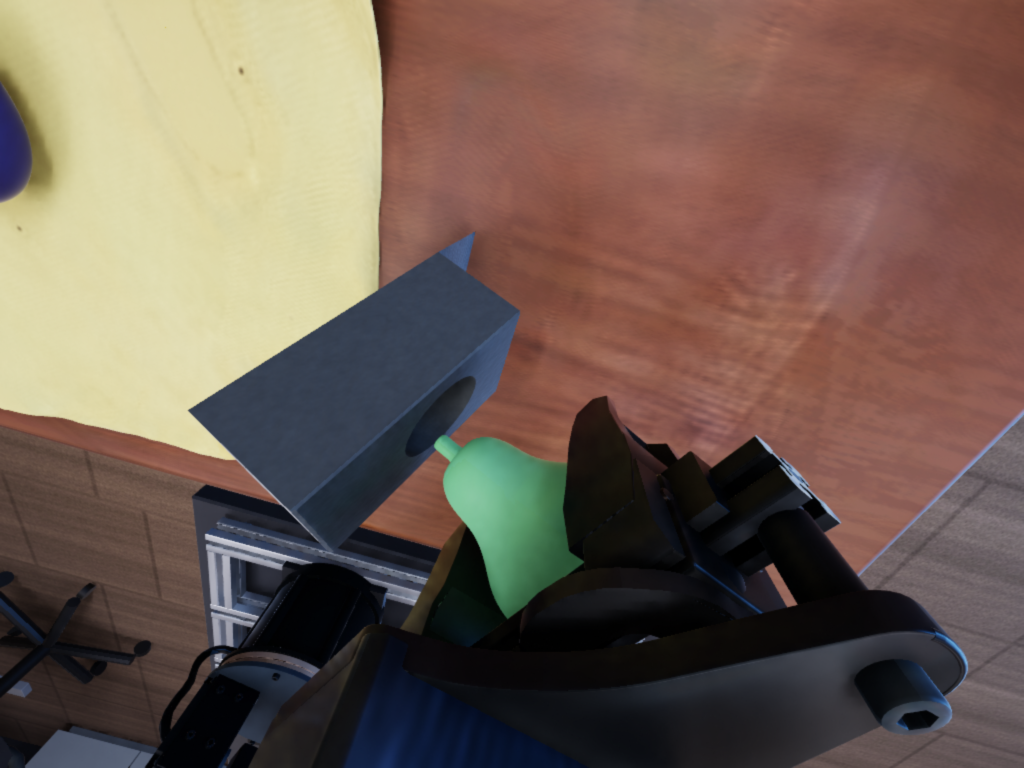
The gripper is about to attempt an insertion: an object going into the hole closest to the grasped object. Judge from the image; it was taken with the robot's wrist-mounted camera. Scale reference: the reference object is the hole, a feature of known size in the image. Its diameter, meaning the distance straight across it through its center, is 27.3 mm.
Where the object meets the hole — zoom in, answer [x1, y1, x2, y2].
[320, 290, 610, 580]
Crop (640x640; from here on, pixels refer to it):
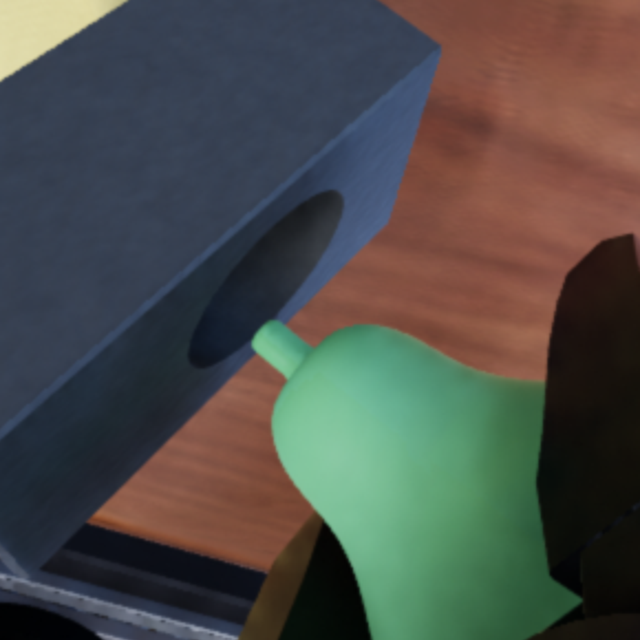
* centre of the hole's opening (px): (270, 280)
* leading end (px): (261, 330)
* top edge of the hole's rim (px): (342, 195)
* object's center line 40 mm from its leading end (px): (537, 561)
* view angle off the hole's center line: 74 degrees
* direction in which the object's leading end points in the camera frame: [-0.78, -0.60, 0.19]

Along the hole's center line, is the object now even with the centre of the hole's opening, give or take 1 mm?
no
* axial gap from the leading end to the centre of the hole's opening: 4.1 mm
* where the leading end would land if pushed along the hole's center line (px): (235, 309)
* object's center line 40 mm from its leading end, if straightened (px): (536, 562)

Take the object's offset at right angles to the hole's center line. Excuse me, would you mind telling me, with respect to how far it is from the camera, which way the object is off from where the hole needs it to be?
Too near the camera

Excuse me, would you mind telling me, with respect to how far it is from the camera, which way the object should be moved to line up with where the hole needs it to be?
Farther from the camera
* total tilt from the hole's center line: 1 degree
